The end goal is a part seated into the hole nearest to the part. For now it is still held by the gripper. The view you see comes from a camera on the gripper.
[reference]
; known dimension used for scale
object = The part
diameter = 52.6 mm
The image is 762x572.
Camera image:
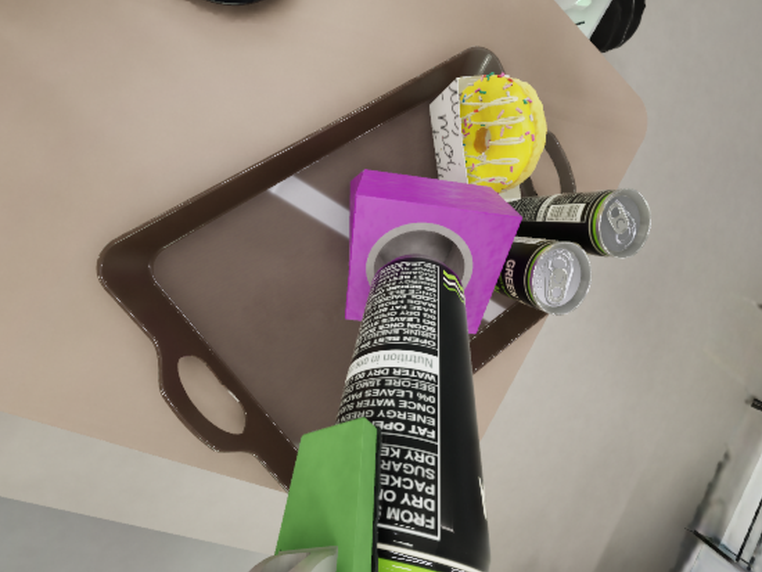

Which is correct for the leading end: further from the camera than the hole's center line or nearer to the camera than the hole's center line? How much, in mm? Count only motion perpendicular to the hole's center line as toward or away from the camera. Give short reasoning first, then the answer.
Leading end at (417, 281), hole at (418, 270)
Gap along the axis ≈ 5.8 mm
Pushed straight in, it lands at (416, 275)
Its miss has a component of 4.1 px further from the camera
Scale that way ≈ 1.34 px/mm
Offset = 4.1 / 1.34 = 3.1 mm
So: Further, 3.1 mm
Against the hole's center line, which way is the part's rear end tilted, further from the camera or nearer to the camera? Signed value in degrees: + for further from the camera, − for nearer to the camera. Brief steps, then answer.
If it were straight, the part would be seen about 37° from end-on
It's seen about 45° from end-on
Its rear end leans 45 - 37 = 8° further from the camera, so its leading end points nearer to the camera
So: +8
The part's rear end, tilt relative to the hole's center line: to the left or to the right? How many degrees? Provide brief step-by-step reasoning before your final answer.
Leading end at (417, 281)
50 mm back along its center line: (411, 358)
If it were straight, that would be at (426, 348)
The difference has a component of 17.0 px to the left
At about 2.23 px/mm, that's 17.0 / 2.23 = 7.6 mm
Its rear end leans asin(7.6 / 50) = 9° that way, so its leading end points to the right
So: Left, 9°
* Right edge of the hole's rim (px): (464, 264)
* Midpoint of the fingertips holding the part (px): (393, 456)
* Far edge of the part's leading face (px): (421, 305)
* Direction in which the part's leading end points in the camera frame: [0.15, -0.60, 0.79]
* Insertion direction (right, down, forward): [0.02, -0.47, 0.88]
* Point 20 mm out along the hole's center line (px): (422, 291)
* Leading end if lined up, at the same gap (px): (419, 276)
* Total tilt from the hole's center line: 12°
